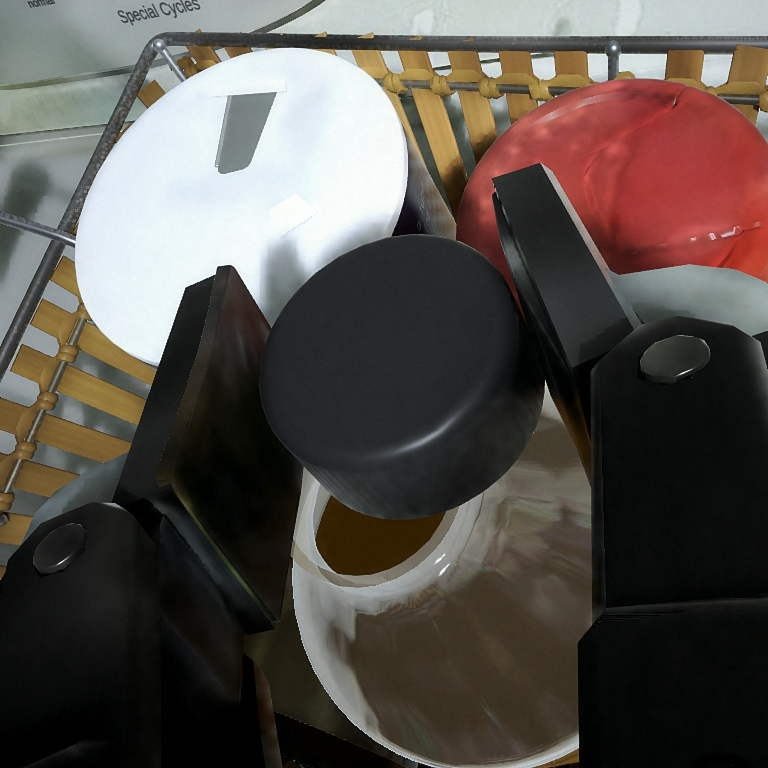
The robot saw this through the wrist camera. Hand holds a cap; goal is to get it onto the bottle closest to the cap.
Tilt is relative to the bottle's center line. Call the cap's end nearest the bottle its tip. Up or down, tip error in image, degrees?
Down 8.7°
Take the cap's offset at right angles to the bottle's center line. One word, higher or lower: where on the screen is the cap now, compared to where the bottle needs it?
higher
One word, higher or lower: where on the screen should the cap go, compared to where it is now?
lower
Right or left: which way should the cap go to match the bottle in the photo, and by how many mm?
Left, 10.0 mm
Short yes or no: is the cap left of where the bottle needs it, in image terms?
No
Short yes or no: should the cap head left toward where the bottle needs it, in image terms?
Yes
